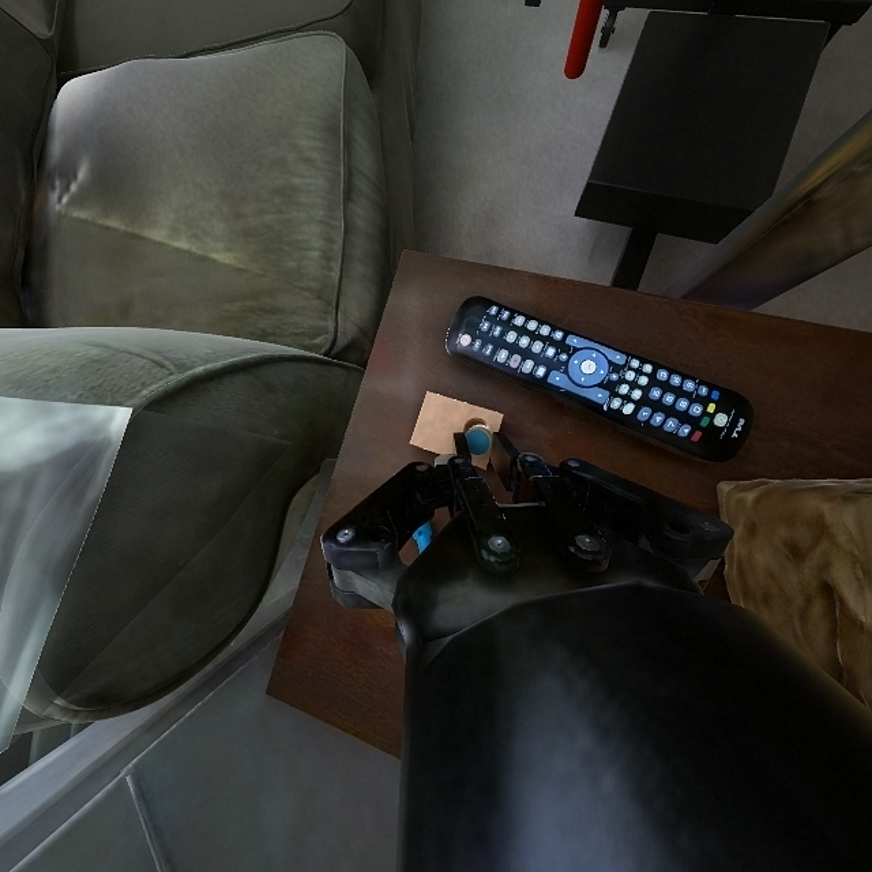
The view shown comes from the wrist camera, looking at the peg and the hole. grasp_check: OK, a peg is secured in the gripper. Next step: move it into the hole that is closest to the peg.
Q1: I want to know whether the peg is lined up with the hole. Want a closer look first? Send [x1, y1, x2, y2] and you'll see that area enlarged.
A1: [420, 370, 560, 510]
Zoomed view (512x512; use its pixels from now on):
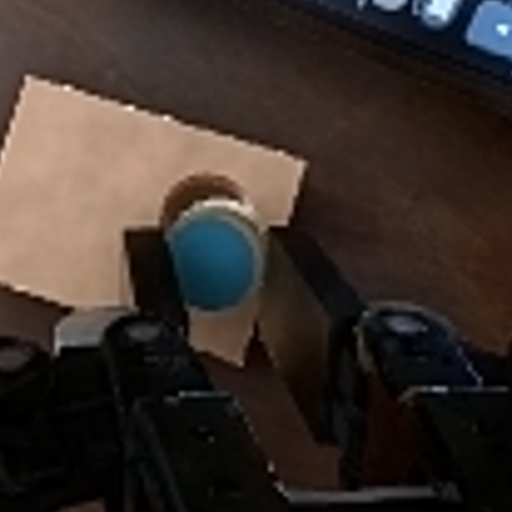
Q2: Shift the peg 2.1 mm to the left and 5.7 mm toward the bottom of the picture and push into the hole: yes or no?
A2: No. That move goes the wrong way. Tilt the peg's back end 5° to the right and 12° toward the top of the picture, pivoting on its leading end. Move the peg 2.1 mm to the left and 5.7 mm toward the top of the picture. Then slide it straight in.
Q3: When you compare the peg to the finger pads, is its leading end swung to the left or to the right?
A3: Right
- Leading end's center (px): (218, 246)
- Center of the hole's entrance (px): (206, 220)
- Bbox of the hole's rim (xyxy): [158, 173, 254, 268]
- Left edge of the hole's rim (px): (158, 221)
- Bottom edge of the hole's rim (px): (207, 269)
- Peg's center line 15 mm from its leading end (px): (214, 257)
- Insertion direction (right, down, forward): [0.13, 0.09, 0.99]
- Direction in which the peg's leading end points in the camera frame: [0.21, -0.12, 0.97]
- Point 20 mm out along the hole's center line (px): (209, 207)
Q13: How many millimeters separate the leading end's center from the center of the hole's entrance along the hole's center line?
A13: Hard to tell when looking along the axis: about 0 to 15 mm. A side view would help.
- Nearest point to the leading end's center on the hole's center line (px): (207, 216)
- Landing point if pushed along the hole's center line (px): (217, 249)
